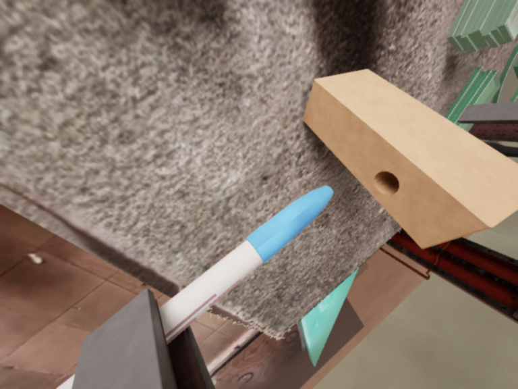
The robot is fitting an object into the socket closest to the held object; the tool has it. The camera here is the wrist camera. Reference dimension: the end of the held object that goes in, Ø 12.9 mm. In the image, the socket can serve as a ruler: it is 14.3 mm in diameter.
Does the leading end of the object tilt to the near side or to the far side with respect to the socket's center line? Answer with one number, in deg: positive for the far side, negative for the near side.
0
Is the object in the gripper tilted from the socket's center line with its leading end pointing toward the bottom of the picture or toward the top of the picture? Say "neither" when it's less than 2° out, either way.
Up
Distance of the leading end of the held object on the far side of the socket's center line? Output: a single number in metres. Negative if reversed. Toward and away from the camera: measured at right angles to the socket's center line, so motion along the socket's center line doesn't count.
-0.004
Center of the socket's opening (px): [385, 183]
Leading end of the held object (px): [329, 189]
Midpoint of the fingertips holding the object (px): [143, 329]
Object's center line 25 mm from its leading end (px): [294, 218]
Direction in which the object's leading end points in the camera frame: [0.78, -0.55, 0.31]
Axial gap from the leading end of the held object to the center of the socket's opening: 0.038 m
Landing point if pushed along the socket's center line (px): [383, 167]
